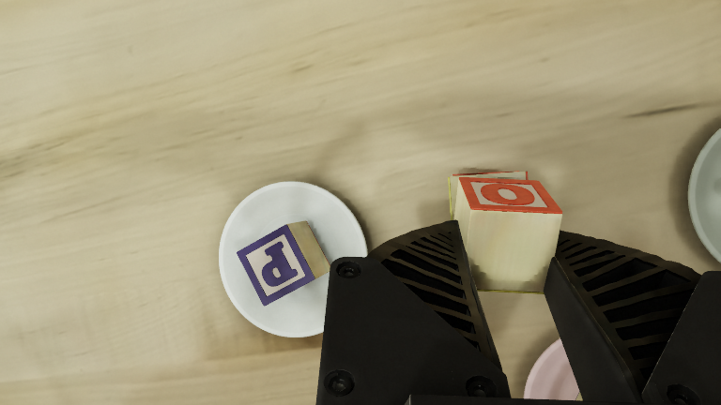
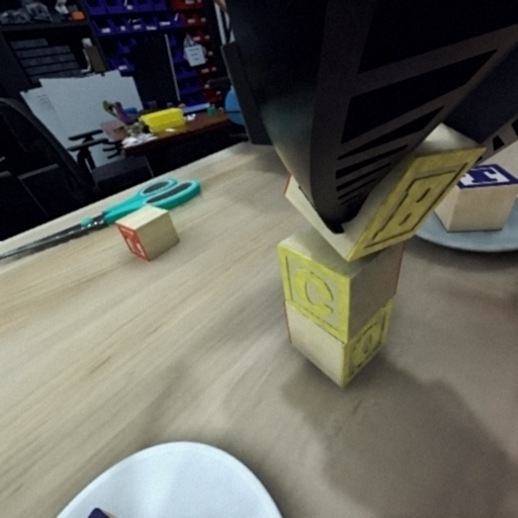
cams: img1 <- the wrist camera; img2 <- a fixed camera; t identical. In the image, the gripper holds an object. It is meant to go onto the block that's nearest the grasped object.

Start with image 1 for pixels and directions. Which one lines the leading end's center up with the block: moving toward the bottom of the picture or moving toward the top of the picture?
up
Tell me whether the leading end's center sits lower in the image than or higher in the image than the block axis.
lower
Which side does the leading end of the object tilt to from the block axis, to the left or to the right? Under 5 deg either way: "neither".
left
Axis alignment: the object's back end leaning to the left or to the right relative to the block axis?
right
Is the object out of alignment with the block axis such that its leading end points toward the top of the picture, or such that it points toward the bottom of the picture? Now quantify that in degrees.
up, 21 deg
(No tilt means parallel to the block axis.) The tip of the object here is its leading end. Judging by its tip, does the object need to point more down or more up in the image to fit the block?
down
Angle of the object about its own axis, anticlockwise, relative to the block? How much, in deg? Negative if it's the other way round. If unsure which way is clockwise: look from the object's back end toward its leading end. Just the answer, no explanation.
-9
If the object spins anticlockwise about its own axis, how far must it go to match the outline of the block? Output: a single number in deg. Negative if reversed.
9
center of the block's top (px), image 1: (489, 211)
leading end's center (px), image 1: (493, 216)
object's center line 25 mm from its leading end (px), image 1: (507, 247)
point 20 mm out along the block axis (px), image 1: (490, 213)
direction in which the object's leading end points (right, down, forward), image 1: [0.03, -0.38, 0.92]
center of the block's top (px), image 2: (339, 237)
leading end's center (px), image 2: (346, 215)
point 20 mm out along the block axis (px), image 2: (340, 179)
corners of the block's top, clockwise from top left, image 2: (278, 243), (333, 208), (406, 230), (349, 278)
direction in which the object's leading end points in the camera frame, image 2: [-0.20, 0.66, 0.72]
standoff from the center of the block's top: 8 mm
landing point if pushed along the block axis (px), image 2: (346, 237)
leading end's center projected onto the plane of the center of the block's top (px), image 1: (492, 215)
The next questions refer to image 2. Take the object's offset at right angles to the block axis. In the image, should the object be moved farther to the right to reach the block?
No
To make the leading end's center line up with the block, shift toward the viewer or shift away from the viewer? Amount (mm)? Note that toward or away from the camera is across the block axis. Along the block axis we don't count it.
0 mm
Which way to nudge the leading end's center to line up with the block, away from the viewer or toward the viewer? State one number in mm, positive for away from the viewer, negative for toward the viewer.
0
